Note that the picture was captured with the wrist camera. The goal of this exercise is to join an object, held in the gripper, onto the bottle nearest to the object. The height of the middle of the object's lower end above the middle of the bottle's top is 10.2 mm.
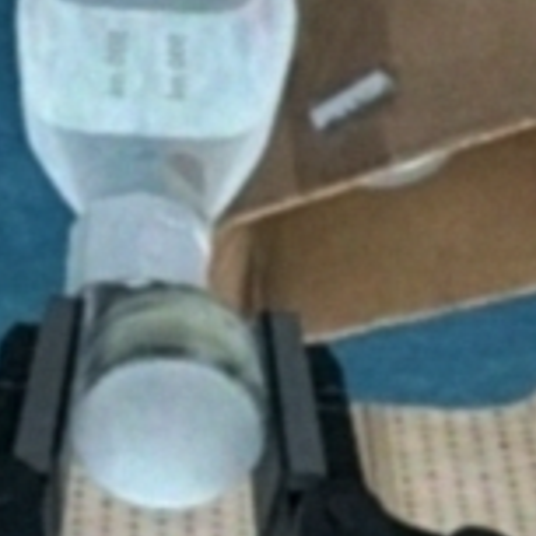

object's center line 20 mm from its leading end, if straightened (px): (165, 472)
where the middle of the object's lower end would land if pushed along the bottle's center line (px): (167, 313)
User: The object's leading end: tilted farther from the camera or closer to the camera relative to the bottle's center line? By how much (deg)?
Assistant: farther, 33°
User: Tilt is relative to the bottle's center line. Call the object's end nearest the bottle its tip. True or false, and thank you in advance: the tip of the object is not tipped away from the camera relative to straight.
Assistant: False
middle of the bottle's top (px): (135, 312)
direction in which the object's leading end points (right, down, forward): [0.03, -0.42, 0.91]
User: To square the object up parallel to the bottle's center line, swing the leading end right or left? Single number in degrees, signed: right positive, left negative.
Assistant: 0
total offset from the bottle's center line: 0.59 cm
